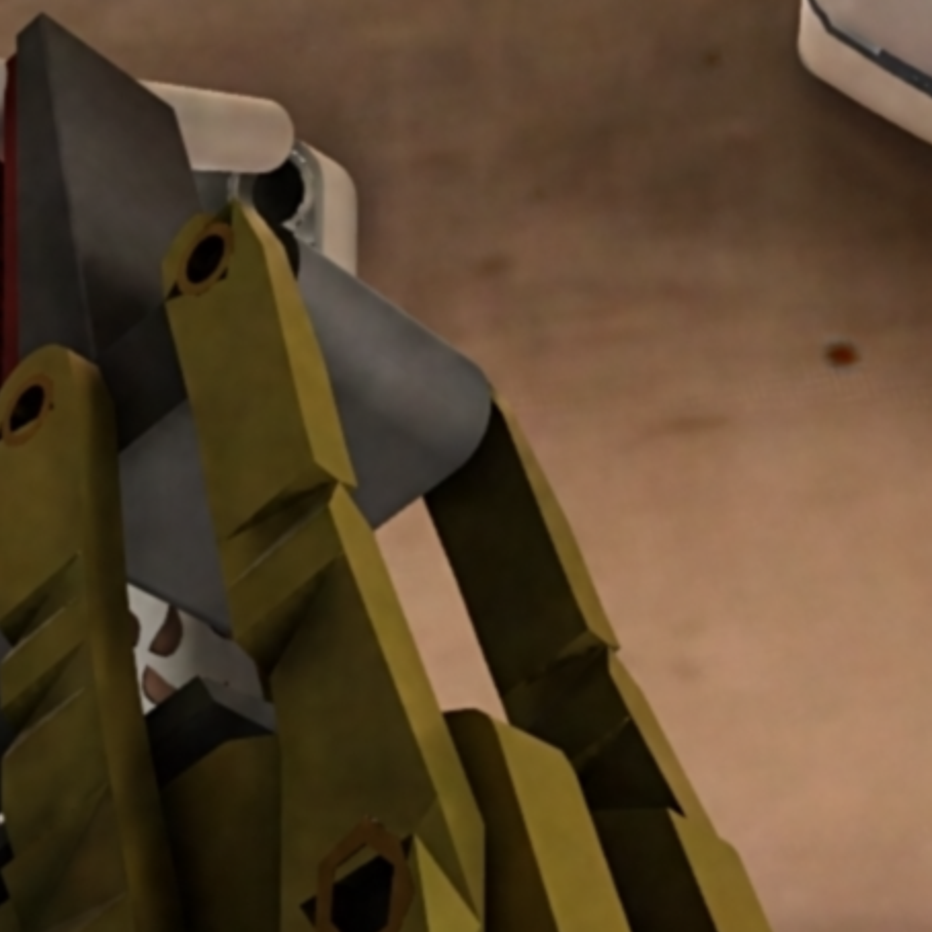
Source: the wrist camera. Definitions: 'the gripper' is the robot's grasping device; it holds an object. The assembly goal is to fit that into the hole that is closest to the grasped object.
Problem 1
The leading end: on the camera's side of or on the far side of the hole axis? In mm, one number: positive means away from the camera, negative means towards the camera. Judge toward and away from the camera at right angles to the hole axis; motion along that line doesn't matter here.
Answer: -0.2
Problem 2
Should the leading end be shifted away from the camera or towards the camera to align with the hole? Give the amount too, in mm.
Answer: away, 0.2 mm
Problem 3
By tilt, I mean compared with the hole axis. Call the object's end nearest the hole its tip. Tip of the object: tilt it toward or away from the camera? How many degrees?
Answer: Away, 7.6°
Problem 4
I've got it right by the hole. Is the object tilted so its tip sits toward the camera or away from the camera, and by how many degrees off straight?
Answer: Tip toward the camera, 7.6°
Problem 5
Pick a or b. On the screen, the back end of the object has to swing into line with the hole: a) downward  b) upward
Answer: b
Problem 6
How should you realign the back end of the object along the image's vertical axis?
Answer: Tilt it up
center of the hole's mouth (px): (269, 189)
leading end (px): (262, 135)
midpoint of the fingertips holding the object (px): (39, 145)
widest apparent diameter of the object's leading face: 73 px
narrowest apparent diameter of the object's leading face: 64 px
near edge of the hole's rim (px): (301, 200)
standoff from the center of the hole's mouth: 13.8 mm
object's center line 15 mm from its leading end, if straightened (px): (233, 124)
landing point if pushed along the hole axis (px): (285, 145)
